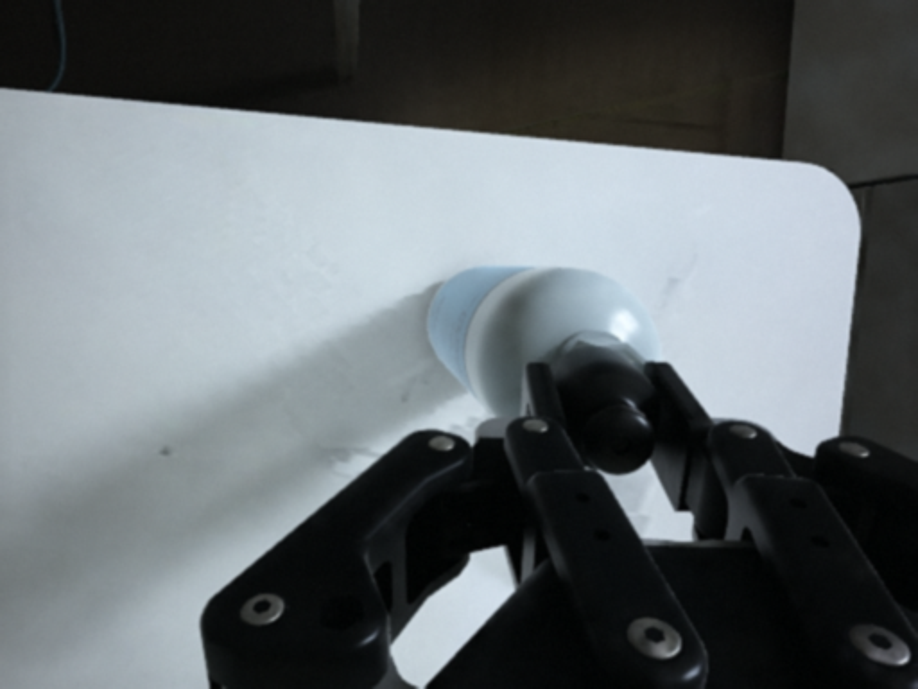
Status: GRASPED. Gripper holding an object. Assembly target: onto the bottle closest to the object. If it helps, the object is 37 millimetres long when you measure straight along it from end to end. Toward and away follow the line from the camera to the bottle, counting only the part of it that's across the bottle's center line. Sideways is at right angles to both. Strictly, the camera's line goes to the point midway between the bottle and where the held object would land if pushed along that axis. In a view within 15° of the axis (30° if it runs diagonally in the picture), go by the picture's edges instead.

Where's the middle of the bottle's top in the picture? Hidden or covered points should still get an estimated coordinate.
(614, 381)

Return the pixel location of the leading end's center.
(590, 394)

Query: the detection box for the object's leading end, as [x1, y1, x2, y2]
[539, 344, 641, 441]

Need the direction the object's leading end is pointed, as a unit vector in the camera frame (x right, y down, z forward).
[0.02, -0.23, 0.97]

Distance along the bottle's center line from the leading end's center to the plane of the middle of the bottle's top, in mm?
7.0 mm

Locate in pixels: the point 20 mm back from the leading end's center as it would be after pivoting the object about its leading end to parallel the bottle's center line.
(620, 410)

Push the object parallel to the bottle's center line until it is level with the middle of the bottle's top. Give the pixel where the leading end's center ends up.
(581, 389)

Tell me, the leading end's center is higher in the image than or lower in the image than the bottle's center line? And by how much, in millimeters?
6.1 mm lower

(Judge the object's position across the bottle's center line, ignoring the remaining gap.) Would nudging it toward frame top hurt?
No

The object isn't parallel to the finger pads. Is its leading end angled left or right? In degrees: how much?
0 degrees

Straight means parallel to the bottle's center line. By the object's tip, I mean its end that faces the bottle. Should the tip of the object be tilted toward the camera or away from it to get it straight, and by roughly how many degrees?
Toward the camera, 6°

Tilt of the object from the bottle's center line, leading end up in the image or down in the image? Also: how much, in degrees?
10 degrees up

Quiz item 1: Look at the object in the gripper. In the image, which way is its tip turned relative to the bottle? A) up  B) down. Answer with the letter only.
A

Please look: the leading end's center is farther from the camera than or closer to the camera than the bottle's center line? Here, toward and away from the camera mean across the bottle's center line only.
closer
